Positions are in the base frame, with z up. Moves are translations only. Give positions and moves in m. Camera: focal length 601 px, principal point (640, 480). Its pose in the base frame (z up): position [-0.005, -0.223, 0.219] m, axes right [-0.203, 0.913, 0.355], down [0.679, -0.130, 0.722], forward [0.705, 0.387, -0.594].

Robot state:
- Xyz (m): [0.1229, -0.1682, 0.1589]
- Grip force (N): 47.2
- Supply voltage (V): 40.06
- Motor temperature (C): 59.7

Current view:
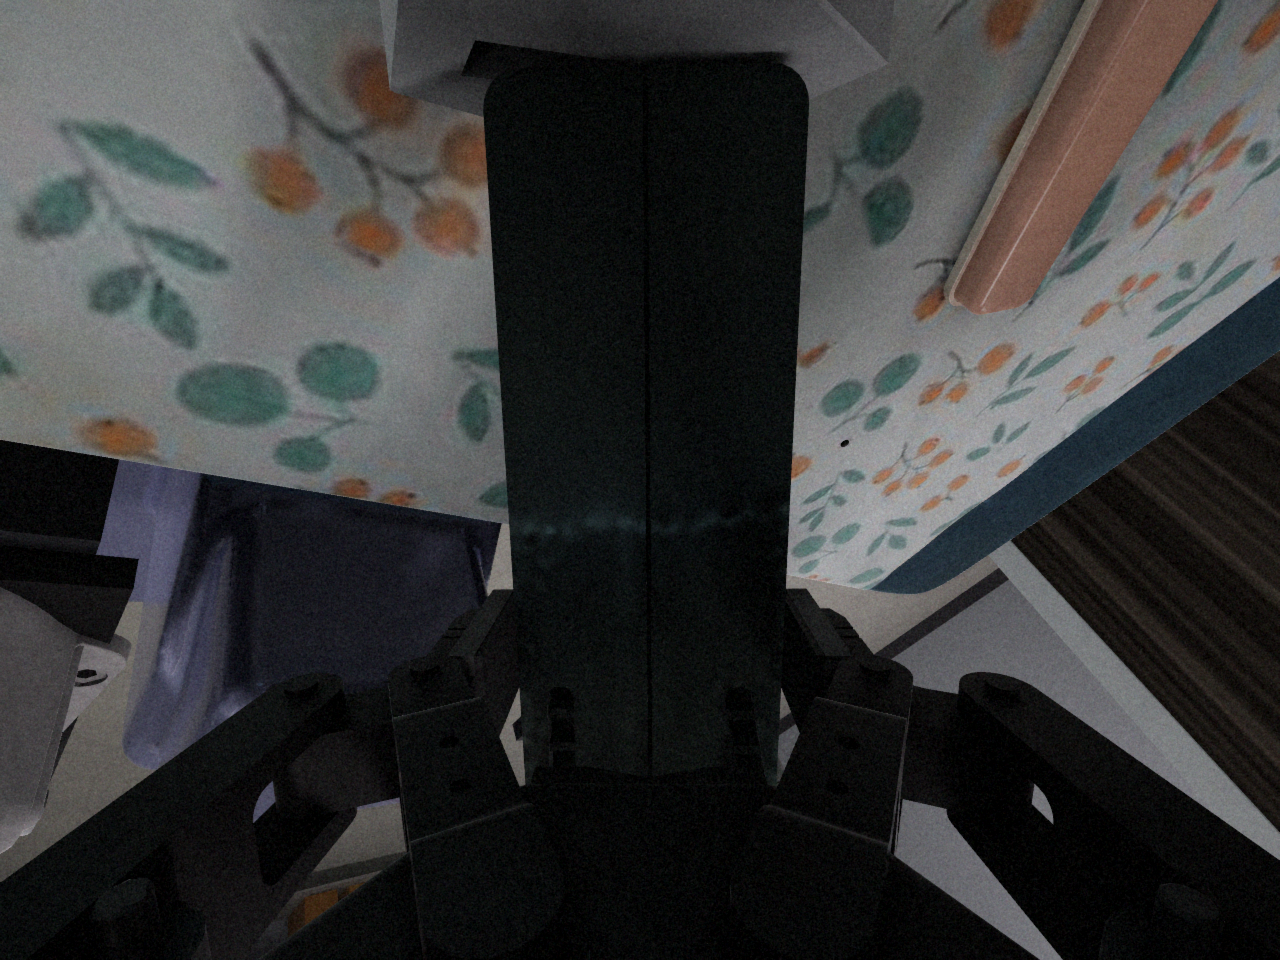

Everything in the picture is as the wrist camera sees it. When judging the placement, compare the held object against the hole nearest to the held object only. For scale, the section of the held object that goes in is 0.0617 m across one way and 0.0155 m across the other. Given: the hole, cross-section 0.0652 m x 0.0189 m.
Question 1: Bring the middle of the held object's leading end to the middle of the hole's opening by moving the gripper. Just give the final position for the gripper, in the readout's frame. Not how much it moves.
[0.1248, -0.1687, 0.1507]
